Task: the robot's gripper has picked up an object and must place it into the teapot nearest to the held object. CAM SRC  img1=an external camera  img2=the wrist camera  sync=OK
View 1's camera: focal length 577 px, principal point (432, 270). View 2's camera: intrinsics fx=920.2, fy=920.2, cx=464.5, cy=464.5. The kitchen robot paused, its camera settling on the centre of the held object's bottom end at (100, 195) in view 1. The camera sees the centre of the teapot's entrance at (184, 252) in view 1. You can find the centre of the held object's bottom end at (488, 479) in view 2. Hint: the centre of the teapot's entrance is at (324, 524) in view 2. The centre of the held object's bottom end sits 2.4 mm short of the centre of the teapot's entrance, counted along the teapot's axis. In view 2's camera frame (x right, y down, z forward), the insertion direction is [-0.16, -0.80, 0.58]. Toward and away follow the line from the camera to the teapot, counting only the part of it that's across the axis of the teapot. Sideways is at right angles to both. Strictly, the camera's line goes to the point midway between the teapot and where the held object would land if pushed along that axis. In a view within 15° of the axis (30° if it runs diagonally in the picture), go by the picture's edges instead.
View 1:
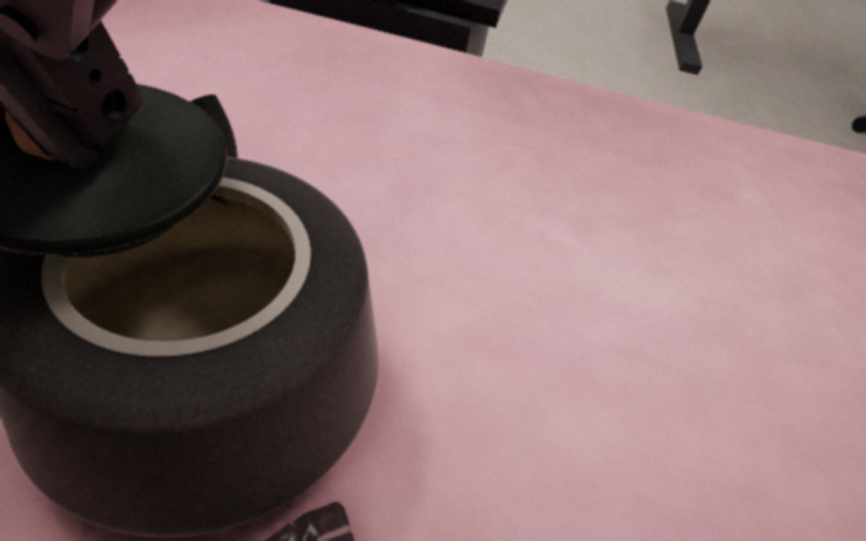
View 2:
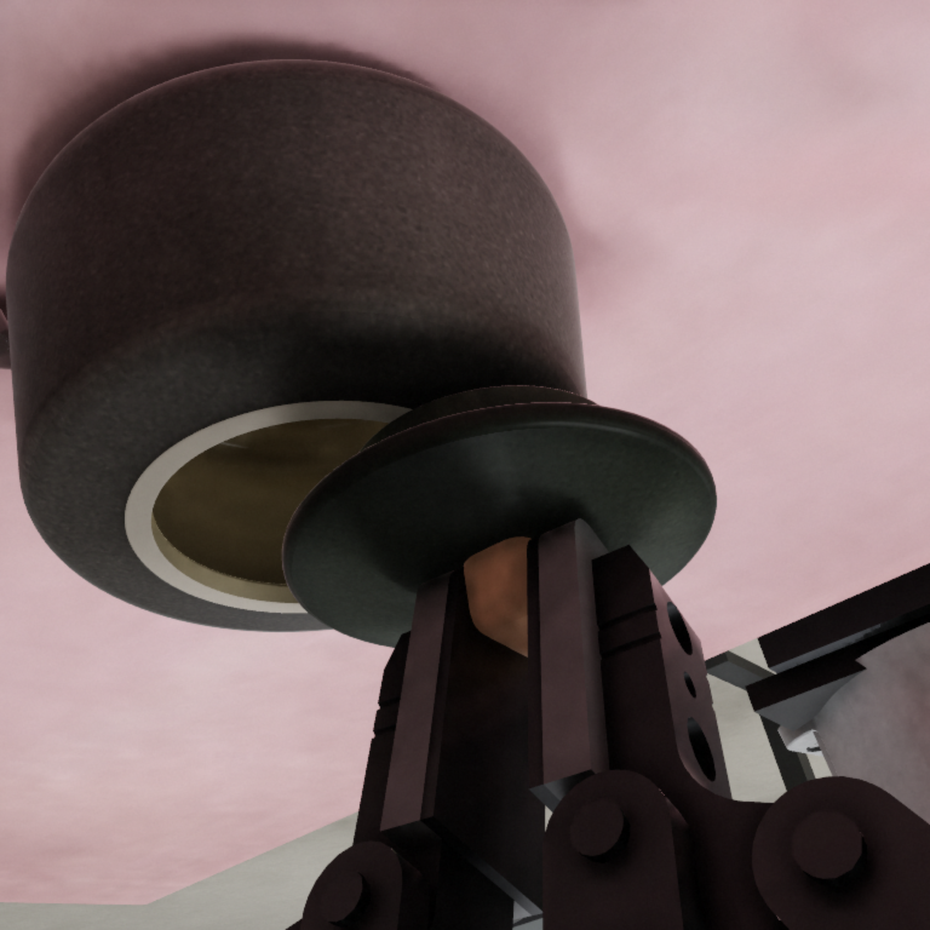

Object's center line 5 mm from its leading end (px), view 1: (95, 179)
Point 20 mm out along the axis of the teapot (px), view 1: (169, 186)
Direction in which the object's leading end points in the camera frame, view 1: [-0.17, 0.66, 0.73]
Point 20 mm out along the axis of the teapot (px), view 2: (334, 642)
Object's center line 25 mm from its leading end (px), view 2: (518, 634)
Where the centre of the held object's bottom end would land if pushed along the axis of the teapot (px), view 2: (485, 466)
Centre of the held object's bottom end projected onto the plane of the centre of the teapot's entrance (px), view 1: (103, 202)

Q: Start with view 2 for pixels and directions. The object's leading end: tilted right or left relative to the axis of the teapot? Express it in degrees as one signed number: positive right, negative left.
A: 1

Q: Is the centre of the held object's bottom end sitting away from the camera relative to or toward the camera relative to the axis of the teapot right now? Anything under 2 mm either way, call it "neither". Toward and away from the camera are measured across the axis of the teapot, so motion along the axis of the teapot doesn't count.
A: Toward

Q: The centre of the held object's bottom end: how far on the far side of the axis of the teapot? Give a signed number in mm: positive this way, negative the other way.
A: -9

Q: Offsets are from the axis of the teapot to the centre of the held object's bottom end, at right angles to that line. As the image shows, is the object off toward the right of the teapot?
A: Yes

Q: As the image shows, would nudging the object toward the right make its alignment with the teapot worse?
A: Yes
